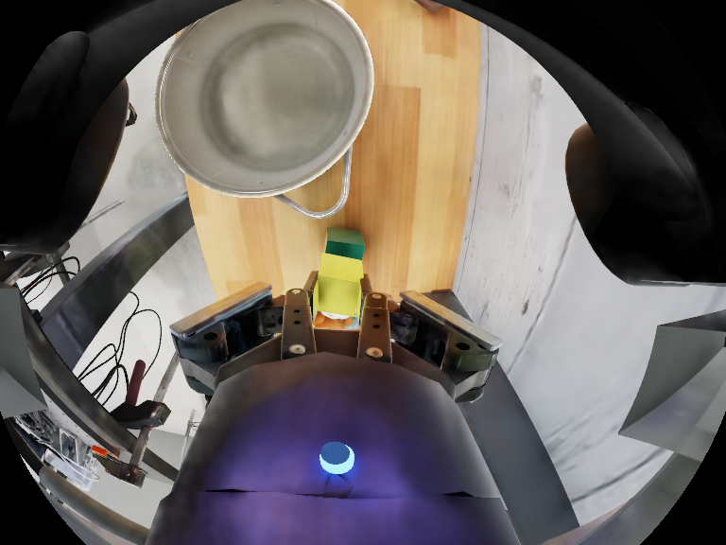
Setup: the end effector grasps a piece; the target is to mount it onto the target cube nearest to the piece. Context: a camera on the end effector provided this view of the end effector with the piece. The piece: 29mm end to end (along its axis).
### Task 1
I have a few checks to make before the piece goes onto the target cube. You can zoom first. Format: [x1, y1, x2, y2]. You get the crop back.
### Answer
[280, 230, 380, 330]
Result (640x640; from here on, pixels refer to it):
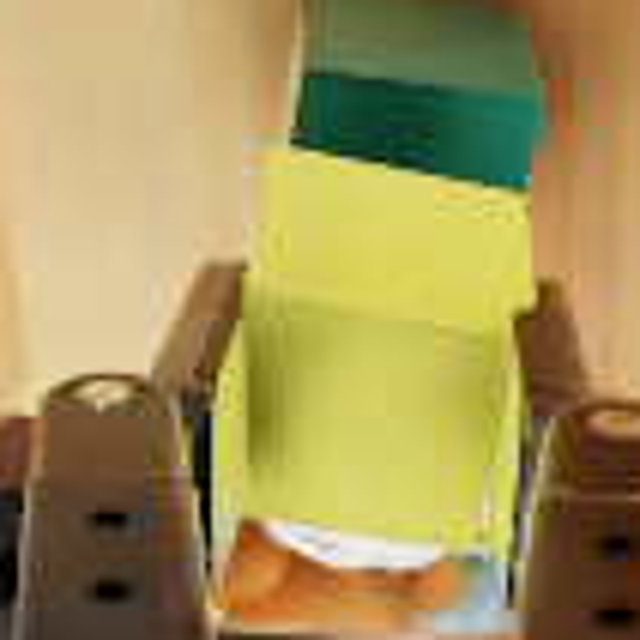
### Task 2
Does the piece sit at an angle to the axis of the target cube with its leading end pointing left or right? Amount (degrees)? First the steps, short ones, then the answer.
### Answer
Leading end at [372, 274]
20 mm back along its center line: [367, 376]
If it were straight, that would be at [377, 373]
The difference has a component of 10.7 px left
At about 9.52 px/mm, that's 10.7 / 9.52 = 1.1 mm
Its rear end leans asin(1.1 / 20) = 3° that way, so its leading end points right
Final answer: right, 3°
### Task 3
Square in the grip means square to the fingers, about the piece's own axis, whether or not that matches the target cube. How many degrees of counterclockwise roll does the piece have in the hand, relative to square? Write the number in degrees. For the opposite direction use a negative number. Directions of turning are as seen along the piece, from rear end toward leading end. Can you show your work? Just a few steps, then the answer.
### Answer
Across its leading end, its midline runs from [248, 250] to [494, 297]
Square in the fingers, that would run from [246, 267] to [497, 280]
So it's rolled about 9° clockwise
Final answer: -9
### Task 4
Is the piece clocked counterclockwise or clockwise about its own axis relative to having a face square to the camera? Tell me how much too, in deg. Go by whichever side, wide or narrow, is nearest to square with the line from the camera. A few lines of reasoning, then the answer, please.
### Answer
Across its leading end, its midline runs from [248, 250] to [494, 297]
Square to the camera, that would run from [246, 268] to [497, 280]
So it's rolled about 9° clockwise
Final answer: clockwise, 9°
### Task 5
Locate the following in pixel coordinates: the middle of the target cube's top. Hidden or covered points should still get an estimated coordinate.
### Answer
[404, 193]
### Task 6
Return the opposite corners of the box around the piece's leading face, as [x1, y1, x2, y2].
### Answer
[228, 141, 525, 394]
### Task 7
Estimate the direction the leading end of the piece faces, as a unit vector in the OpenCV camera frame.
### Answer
[-0.05, -0.54, 0.84]
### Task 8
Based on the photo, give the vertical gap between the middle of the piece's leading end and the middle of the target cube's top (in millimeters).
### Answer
14.1 mm
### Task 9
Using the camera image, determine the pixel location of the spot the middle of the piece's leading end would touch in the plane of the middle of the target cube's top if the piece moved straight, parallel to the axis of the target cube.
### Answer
[368, 214]
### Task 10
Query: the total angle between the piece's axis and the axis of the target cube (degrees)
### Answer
3°
